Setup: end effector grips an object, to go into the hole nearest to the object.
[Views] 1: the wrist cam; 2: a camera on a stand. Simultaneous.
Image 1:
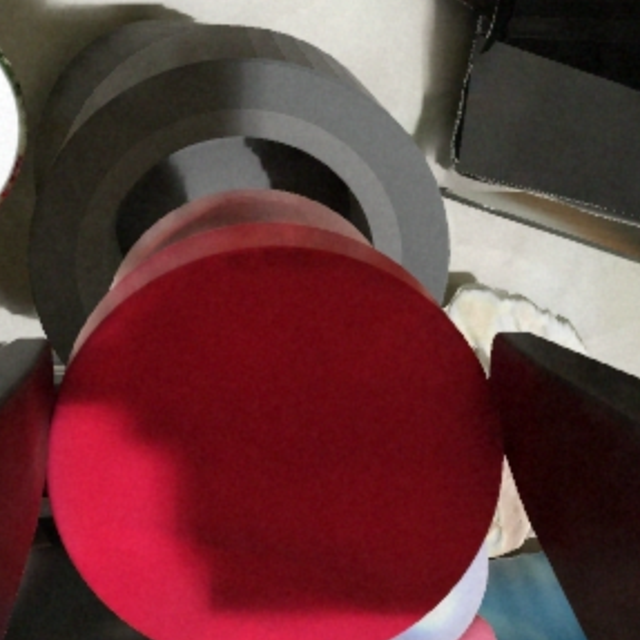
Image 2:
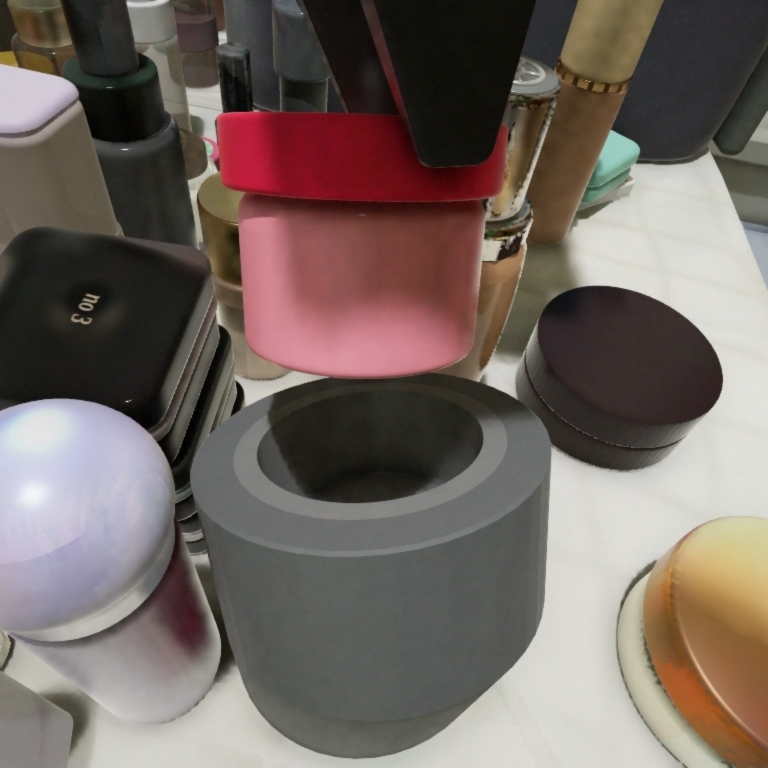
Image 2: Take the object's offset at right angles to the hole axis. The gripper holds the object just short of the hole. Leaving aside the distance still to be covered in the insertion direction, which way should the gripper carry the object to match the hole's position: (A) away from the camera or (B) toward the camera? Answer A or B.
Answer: A

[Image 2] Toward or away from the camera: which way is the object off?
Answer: Toward the camera

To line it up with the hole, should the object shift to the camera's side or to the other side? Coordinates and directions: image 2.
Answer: the other side

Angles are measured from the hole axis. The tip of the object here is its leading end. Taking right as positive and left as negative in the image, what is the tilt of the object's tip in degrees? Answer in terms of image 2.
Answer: -6°

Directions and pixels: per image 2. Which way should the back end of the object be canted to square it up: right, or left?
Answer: It should be canted left.

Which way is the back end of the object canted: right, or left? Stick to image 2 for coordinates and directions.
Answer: It's canted right.
